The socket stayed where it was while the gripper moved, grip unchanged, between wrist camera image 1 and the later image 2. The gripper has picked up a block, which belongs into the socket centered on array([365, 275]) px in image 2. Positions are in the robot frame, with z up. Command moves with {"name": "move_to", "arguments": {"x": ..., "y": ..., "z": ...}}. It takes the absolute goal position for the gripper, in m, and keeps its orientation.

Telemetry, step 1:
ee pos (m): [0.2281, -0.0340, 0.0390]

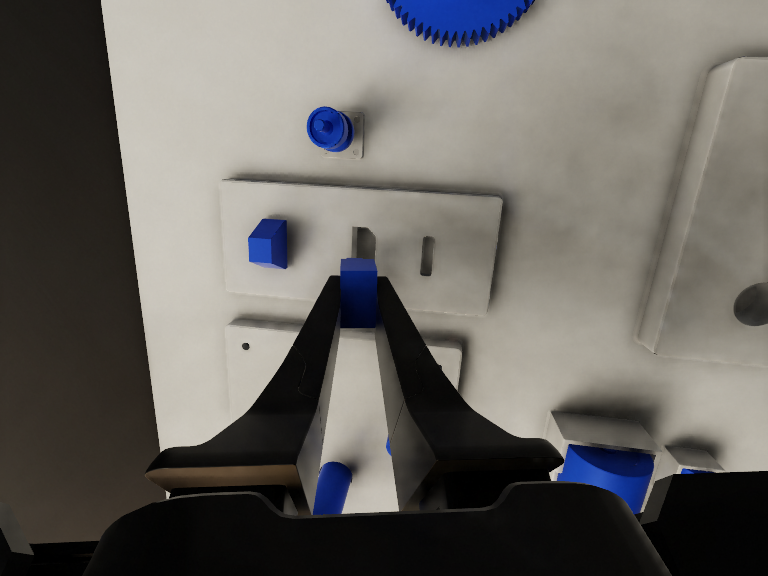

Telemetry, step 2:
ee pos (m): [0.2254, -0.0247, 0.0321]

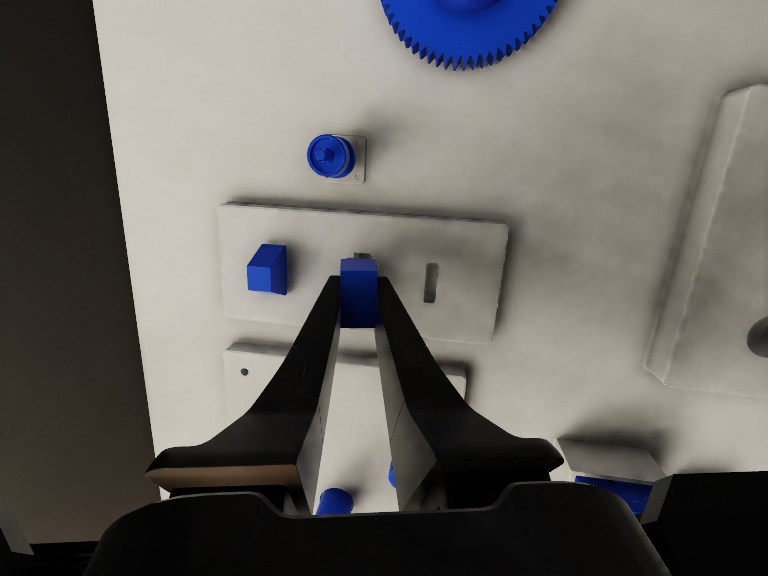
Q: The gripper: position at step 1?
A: [0.2281, -0.0340, 0.0390]
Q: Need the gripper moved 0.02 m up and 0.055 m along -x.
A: {"name": "move_to", "arguments": {"x": 0.1704, "y": -0.0247, "z": 0.0521}}
